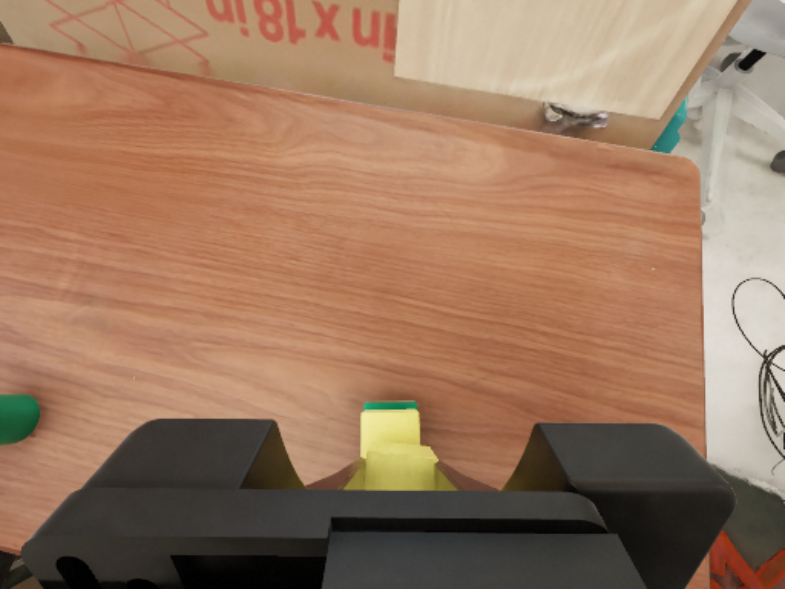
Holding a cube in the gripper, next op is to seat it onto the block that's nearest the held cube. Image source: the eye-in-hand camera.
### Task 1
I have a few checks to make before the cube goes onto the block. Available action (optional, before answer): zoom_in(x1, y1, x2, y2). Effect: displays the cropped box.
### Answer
zoom_in(260, 329, 520, 589)
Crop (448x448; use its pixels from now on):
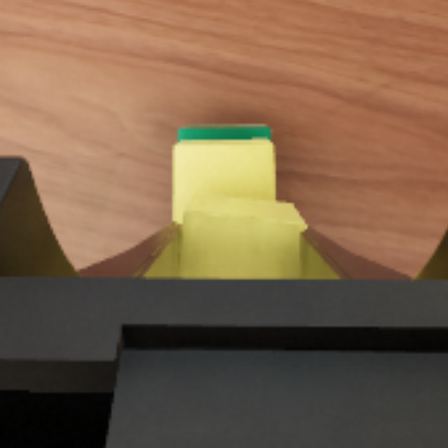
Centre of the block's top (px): (225, 258)
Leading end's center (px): (236, 256)
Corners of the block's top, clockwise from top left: (173, 143), (274, 142), (283, 385), (171, 387)
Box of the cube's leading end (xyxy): [177, 191, 294, 324]
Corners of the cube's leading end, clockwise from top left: (190, 191), (294, 202), (285, 324), (177, 312)
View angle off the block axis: 13.1°
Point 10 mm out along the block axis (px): (225, 268)
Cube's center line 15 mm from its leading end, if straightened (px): (237, 271)
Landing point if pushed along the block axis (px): (236, 255)
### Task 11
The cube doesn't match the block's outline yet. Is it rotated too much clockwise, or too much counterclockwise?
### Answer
It's rotated too much clockwise.
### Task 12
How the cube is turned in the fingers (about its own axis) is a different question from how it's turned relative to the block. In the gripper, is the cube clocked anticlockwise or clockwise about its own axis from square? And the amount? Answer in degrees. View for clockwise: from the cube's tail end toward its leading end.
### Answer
Clockwise, 5.4°
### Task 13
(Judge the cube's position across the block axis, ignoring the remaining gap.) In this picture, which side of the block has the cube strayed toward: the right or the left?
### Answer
It has strayed toward the right.
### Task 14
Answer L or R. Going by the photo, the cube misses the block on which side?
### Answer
R
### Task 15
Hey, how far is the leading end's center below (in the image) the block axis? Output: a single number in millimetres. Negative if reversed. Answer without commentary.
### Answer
-1.0
